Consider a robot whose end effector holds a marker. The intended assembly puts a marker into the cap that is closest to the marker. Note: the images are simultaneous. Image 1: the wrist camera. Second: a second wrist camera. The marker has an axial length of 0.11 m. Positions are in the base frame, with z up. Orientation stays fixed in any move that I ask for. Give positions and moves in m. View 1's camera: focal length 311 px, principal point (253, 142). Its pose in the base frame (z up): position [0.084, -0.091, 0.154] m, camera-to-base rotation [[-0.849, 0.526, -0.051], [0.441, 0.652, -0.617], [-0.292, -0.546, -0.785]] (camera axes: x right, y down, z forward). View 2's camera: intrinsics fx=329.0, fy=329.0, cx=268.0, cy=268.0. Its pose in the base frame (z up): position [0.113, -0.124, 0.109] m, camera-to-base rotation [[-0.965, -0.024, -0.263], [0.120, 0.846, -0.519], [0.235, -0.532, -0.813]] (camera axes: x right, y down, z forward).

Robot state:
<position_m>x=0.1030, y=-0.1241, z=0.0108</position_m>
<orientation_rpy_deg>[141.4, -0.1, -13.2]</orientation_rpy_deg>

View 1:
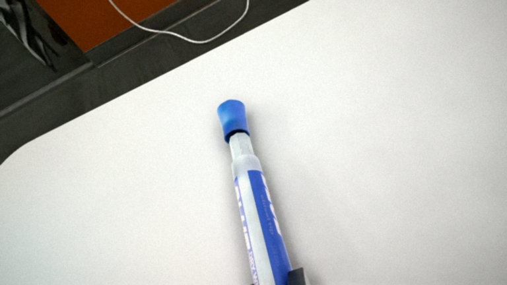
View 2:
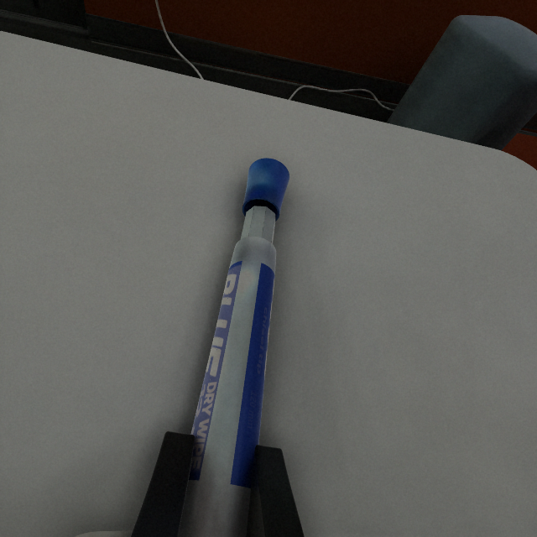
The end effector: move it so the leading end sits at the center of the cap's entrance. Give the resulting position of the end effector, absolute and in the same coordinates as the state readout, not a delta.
x=0.1034, y=-0.1253, z=0.0127
